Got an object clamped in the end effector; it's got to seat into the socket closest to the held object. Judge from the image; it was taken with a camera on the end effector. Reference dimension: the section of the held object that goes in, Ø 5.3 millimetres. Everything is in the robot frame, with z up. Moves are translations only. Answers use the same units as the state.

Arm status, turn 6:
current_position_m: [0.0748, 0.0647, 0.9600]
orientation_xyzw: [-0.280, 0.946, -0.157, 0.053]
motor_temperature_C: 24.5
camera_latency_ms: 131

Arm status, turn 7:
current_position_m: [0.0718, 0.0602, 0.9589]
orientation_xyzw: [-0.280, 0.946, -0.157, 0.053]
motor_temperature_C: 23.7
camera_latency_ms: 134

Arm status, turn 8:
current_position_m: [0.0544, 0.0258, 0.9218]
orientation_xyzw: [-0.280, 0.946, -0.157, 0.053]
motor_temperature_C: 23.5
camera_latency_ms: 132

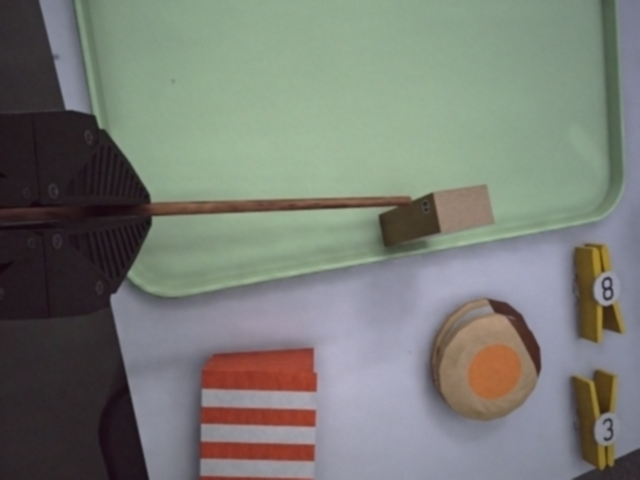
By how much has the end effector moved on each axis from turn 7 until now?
[-0.0174, -0.0344, -0.0371]
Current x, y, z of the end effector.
[0.0544, 0.0258, 0.9218]
